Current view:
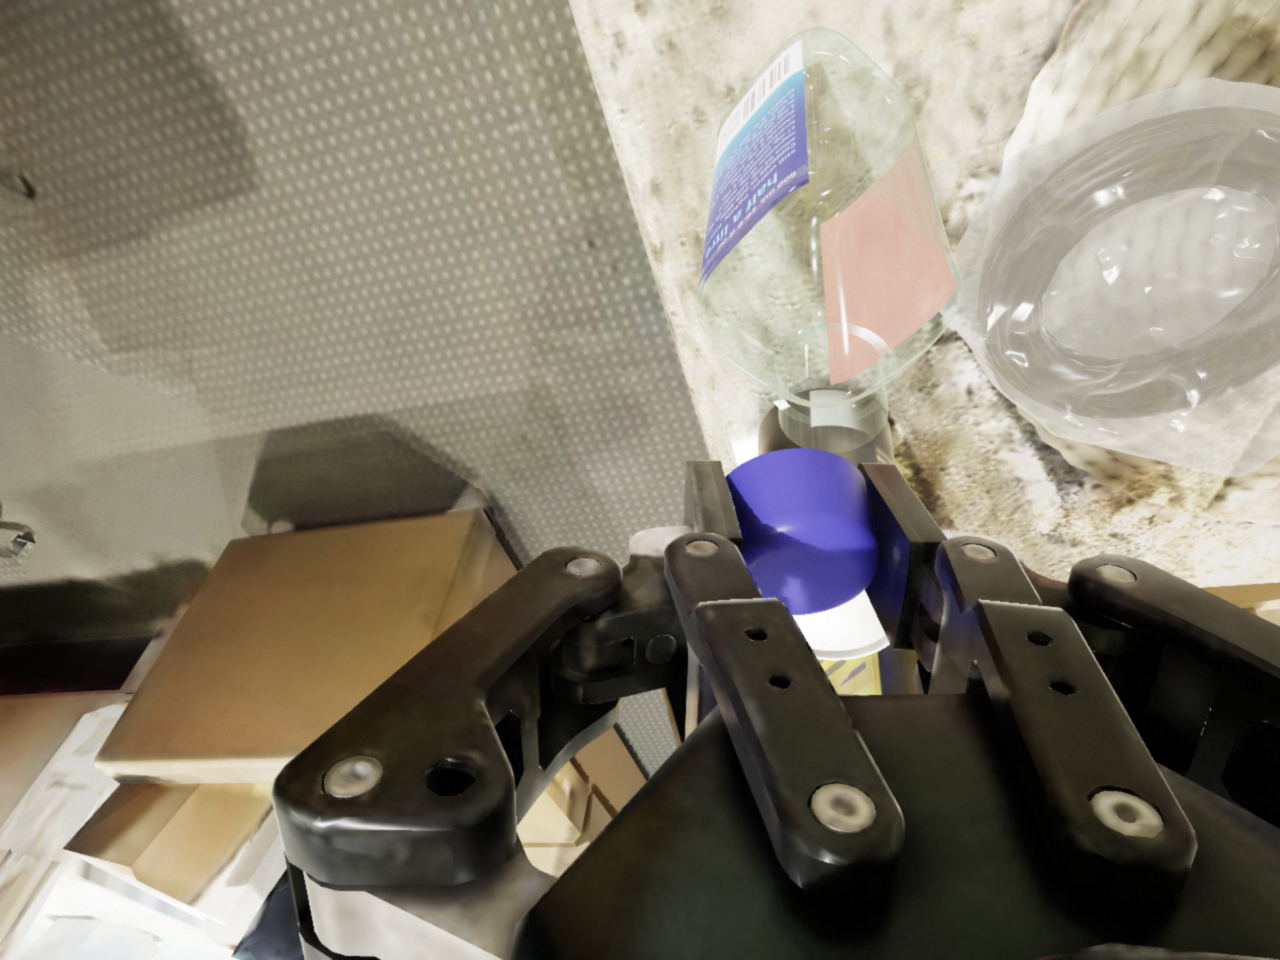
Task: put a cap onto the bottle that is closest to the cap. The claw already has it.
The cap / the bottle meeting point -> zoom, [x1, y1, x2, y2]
[560, 280, 940, 660]
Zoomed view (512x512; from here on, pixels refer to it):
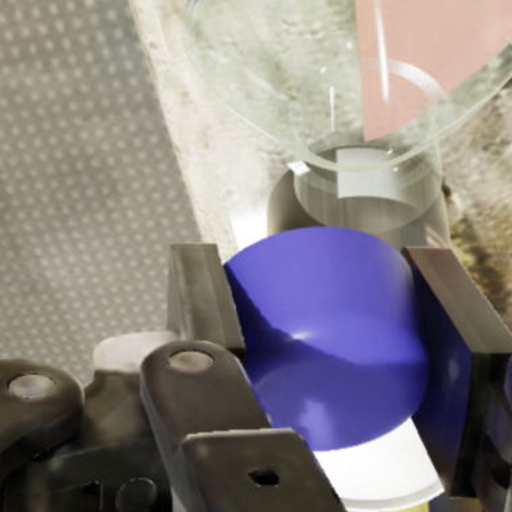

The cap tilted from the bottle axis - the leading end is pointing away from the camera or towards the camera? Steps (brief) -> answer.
If it were straight, the cap would be seen about 47° from end-on
It's seen about 50° from end-on
Its tail end leans 50 - 47 = 3° away from the camera, so its leading end points towards the camera
Answer: towards

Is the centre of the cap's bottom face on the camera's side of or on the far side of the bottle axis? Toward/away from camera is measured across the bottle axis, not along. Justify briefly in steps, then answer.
Leading end at (309, 296), bottle at (367, 181)
Gap along the axis ≈ 33.5 mm
Pushed straight on, it lands at (307, 156)
Its miss has a component of 28.4 px towards the camera
Scale that way ≈ 4.37 px/mm
Offset = 28.4 / 4.37 = 6.5 mm
Answer: camera's side

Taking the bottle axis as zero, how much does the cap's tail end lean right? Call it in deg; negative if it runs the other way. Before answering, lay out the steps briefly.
Leading end at (309, 296)
20 mm back along its center line: (325, 404)
If it were straight, that would be at (310, 400)
The difference has a component of 15.7 px right
At about 7.25 px/mm, that's 15.7 / 7.25 = 2.2 mm
Its tail end leans asin(2.2 / 20) = 6° that way, so its leading end points left
Answer: 6

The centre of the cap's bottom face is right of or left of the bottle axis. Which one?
left
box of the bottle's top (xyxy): [294, 123, 443, 234]
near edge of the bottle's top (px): (366, 123)
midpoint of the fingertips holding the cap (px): (302, 301)
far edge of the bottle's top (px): (368, 234)
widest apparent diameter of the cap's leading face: 208 px
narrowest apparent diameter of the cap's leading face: 132 px
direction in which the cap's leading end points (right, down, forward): [0.00, -0.74, 0.67]
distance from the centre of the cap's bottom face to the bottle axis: 12.0 mm
